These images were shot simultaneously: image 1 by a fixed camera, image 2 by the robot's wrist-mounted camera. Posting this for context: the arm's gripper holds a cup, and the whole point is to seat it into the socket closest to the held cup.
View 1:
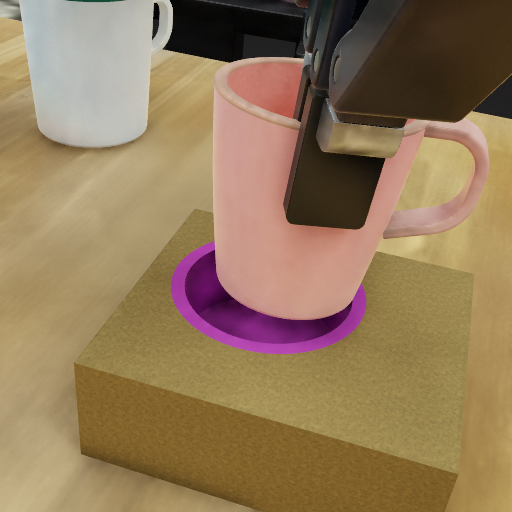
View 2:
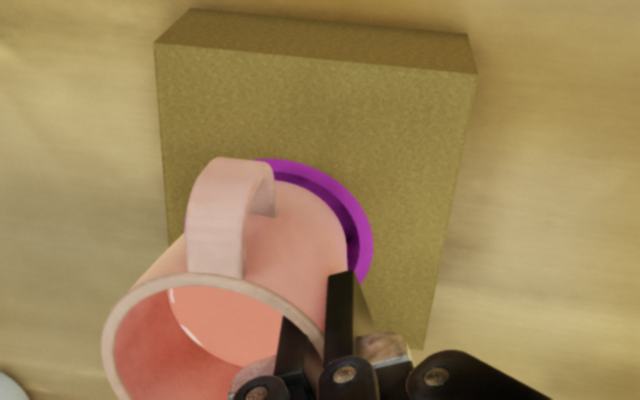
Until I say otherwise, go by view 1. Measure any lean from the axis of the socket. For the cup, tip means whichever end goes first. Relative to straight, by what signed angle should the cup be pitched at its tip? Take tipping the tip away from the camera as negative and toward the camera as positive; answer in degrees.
-3°
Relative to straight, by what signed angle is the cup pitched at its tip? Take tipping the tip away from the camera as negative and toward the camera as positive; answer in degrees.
+3°
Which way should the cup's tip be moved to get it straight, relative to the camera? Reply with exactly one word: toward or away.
away
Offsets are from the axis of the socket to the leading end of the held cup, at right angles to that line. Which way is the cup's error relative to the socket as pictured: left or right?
Right
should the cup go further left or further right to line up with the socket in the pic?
further left
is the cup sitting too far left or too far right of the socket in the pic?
too far right
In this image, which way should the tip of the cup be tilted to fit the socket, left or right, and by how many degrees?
Right, 3 degrees
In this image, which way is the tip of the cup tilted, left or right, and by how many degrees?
Left, 3 degrees
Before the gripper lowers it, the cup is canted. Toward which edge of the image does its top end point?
Right
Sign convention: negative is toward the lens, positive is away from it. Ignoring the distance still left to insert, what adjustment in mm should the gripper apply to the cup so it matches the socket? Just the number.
2
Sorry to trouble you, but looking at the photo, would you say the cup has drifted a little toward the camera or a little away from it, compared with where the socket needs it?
toward
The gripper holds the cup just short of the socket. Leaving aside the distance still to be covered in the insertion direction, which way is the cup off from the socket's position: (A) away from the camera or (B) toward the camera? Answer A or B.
B
